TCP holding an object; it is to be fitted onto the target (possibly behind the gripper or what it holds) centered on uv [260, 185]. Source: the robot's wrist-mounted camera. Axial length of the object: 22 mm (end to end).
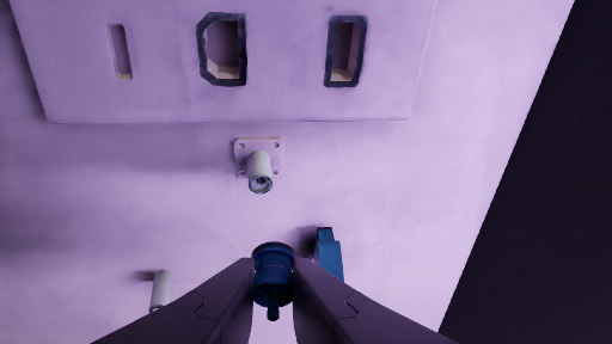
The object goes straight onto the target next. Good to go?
Not yet. Swing the object's tail end 5° to the right and 3° nearer to the camera, pivoting on its leading end. Shift the object 0.24 cm to the left and 0.65 cm nearer to the camera. Then slide it straight on.

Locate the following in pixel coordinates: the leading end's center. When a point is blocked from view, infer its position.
(273, 255)

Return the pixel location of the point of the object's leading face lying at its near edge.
(272, 240)

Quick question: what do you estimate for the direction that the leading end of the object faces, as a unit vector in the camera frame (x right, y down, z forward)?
[-0.04, -0.66, 0.75]

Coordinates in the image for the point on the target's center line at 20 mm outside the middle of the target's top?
(263, 226)

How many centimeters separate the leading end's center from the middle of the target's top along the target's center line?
2.63 cm

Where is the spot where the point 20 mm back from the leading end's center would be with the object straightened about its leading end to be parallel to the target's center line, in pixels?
(278, 310)

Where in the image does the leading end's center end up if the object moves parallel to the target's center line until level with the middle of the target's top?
(268, 199)

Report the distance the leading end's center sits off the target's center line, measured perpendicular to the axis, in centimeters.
0.69 cm
